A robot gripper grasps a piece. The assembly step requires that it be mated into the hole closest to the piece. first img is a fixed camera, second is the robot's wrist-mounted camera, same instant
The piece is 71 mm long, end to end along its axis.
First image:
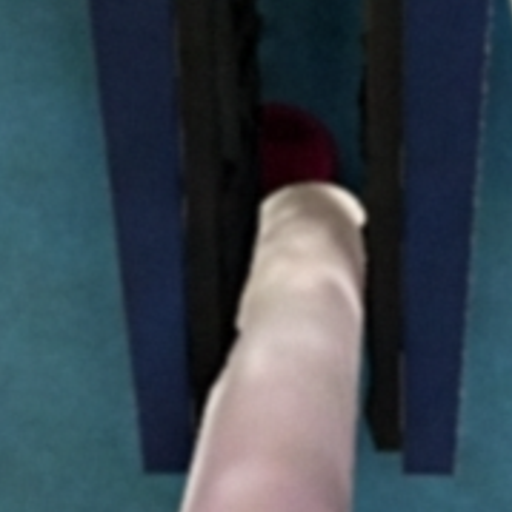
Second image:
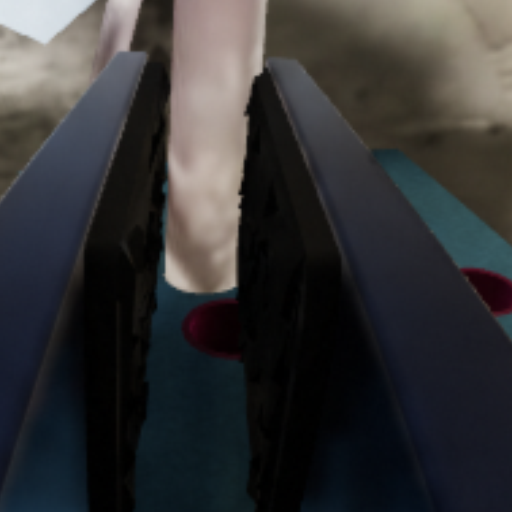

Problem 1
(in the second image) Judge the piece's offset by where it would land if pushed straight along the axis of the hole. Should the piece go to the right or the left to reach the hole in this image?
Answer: The right

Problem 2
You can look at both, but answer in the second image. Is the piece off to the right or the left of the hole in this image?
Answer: The left

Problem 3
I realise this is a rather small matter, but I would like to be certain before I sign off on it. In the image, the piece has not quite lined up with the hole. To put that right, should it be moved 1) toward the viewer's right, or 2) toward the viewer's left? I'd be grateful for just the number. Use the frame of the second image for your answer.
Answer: 1

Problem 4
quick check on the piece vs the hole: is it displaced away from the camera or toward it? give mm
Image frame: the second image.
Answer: away from the camera, 3.3 mm

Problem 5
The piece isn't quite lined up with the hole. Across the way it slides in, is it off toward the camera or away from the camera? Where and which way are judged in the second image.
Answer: away

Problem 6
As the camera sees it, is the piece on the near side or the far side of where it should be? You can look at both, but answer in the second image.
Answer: the far side
